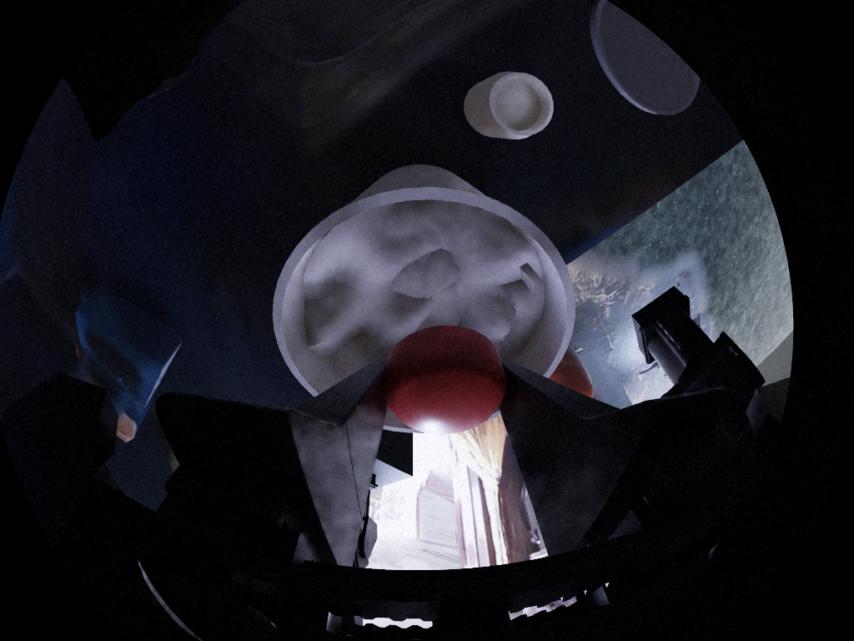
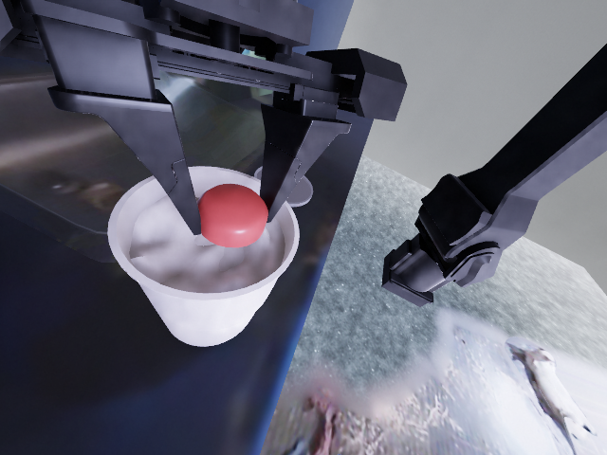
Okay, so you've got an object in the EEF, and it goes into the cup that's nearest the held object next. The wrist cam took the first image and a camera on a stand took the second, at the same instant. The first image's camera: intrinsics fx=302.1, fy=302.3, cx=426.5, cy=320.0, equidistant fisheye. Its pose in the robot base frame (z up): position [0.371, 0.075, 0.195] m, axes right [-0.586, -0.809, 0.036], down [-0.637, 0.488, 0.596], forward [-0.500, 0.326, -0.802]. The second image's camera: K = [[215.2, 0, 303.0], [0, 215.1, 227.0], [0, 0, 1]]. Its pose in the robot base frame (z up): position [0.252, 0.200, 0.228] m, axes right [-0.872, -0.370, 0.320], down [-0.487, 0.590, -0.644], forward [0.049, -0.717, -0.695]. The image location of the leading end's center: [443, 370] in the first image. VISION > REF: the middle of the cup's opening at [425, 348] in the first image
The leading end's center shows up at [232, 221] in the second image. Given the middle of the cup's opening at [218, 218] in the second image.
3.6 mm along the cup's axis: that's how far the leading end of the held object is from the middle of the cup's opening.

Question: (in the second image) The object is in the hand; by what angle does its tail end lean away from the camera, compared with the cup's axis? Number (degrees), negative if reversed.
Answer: -1.0
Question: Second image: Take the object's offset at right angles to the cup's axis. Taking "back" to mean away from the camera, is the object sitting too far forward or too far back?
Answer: too far forward
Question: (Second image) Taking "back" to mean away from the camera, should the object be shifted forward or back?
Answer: back
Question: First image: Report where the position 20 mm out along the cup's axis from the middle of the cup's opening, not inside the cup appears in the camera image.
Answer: [428, 391]
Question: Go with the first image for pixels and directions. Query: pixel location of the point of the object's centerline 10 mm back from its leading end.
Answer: [445, 391]
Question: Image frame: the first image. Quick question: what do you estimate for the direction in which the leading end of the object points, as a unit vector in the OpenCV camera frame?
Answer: [-0.03, -0.61, 0.79]
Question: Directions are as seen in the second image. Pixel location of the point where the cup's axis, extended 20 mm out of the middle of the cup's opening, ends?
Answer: [220, 195]
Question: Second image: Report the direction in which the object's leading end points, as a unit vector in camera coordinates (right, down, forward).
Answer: [-0.32, 0.63, 0.71]
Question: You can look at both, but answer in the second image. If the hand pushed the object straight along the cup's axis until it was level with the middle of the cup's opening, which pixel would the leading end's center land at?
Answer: [232, 224]
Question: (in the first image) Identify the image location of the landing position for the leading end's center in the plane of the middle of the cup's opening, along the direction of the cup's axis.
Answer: [442, 363]
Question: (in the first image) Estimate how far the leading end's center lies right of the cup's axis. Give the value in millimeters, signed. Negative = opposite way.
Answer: 5.7
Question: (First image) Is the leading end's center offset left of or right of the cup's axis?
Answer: Right
